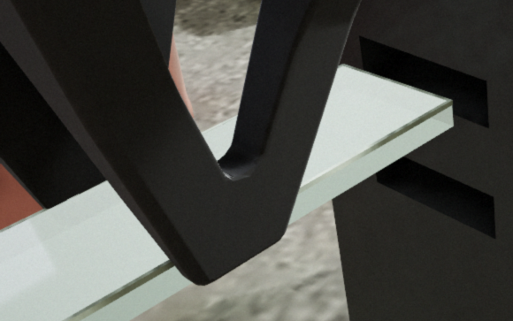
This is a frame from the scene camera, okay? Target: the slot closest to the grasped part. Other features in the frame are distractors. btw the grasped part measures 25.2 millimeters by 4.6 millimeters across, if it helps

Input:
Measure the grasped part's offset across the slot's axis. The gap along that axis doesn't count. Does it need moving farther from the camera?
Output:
No.
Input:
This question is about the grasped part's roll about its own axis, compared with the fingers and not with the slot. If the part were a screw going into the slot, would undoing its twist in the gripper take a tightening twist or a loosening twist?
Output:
It would take a tightening twist of 2 degrees.
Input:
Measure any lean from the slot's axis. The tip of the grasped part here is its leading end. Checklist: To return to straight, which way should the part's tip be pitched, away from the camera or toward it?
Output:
The tip should be pitched 3° toward the camera.
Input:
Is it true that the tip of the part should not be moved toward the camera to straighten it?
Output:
No
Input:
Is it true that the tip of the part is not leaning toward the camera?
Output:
Yes
